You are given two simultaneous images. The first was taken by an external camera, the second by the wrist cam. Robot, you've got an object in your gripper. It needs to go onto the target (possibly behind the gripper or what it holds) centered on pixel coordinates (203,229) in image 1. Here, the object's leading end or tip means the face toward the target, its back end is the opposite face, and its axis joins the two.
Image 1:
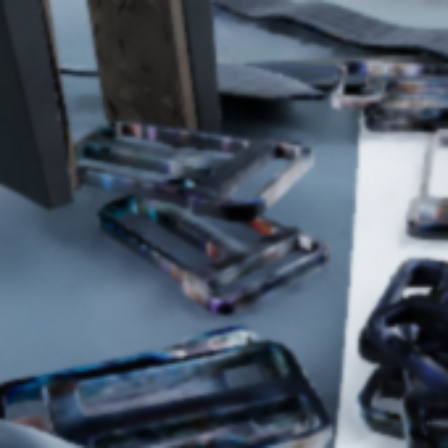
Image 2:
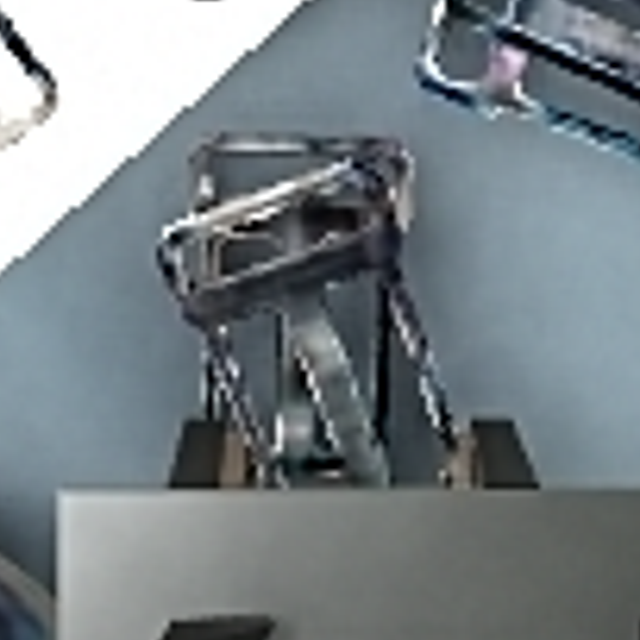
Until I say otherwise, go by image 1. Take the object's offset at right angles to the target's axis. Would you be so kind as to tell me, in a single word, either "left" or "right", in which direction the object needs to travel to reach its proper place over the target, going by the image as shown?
right
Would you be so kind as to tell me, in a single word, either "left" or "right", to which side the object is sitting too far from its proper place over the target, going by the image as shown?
left
